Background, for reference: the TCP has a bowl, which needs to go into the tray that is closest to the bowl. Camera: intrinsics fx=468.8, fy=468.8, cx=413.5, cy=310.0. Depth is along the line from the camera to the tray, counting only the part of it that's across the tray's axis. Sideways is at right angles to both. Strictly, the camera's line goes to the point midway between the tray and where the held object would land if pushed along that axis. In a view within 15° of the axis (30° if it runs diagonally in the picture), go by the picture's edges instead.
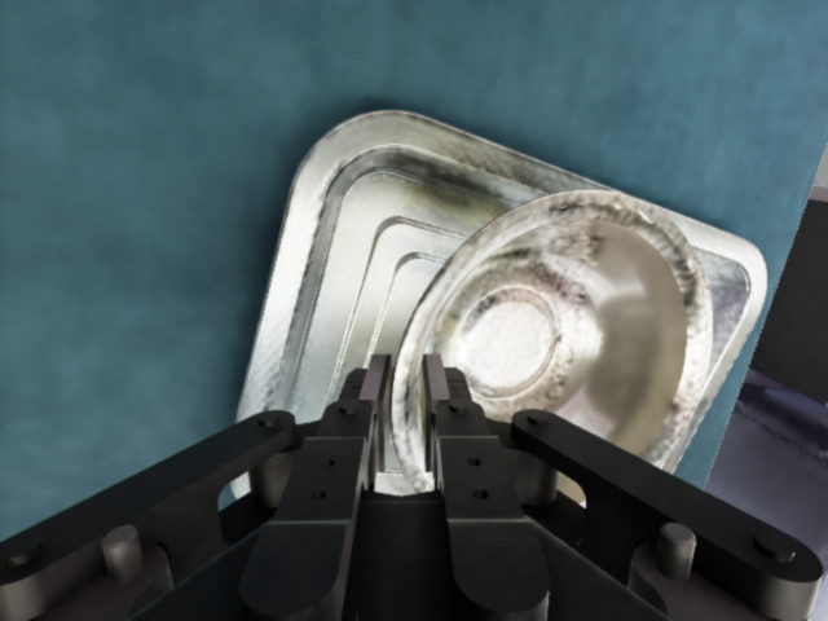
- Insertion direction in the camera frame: [-0.29, -0.36, 0.89]
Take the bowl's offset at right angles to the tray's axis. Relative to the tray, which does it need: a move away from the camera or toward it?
away
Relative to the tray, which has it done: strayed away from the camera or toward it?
toward
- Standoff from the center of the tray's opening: 5 mm
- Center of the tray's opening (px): (530, 380)
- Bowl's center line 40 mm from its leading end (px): (565, 379)
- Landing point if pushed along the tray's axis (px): (502, 339)
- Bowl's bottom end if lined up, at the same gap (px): (536, 385)
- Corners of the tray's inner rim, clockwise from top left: (344, 125), (766, 273), (633, 520), (245, 508)
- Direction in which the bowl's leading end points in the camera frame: [-0.33, -0.25, 0.91]
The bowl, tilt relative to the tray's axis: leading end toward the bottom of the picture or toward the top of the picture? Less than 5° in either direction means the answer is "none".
Down
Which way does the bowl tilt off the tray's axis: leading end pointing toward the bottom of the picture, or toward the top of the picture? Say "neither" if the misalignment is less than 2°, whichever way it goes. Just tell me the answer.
Down
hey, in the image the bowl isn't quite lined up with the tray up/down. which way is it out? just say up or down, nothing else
up
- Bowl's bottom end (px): (507, 344)
